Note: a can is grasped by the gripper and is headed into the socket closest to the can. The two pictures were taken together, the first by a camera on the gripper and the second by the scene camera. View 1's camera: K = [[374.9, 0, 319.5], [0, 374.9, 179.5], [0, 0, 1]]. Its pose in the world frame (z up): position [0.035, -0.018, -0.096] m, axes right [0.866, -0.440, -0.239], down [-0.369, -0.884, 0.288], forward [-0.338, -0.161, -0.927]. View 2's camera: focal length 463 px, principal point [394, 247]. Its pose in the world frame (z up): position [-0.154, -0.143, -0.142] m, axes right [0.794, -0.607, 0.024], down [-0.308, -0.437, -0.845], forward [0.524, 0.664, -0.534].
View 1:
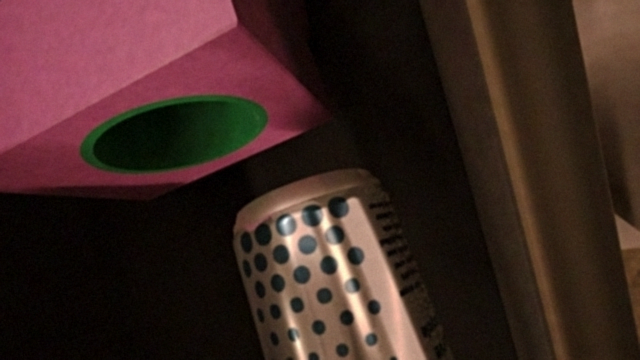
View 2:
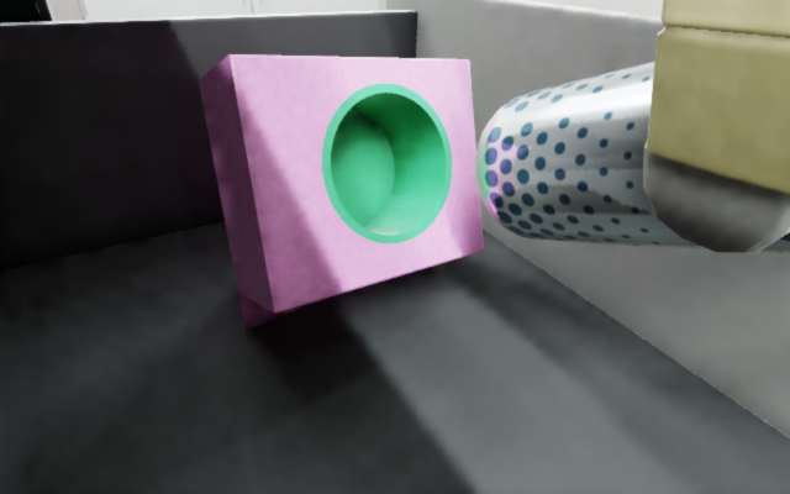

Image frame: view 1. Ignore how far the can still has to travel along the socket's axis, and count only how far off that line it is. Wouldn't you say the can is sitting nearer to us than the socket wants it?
Yes
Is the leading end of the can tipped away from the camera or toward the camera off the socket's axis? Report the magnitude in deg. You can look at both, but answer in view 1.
away, 1°
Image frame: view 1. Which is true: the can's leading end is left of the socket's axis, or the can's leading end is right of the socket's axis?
right
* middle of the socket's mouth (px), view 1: [183, 140]
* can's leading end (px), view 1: [303, 194]
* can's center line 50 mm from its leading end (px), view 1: [355, 346]
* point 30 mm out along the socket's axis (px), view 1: [205, 220]
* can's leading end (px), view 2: [516, 168]
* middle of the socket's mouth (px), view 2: [393, 165]
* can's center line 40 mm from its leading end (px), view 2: [617, 160]
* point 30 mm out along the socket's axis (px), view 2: [442, 161]
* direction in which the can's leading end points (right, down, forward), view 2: [-0.58, -0.07, 0.81]
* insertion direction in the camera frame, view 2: [-0.57, -0.10, 0.81]
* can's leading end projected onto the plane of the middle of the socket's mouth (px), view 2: [457, 171]
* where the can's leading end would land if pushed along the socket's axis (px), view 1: [273, 106]
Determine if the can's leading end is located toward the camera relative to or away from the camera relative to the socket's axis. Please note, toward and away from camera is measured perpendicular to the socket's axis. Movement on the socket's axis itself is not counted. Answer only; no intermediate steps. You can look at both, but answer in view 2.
away
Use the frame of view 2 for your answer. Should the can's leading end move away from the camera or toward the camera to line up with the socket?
toward
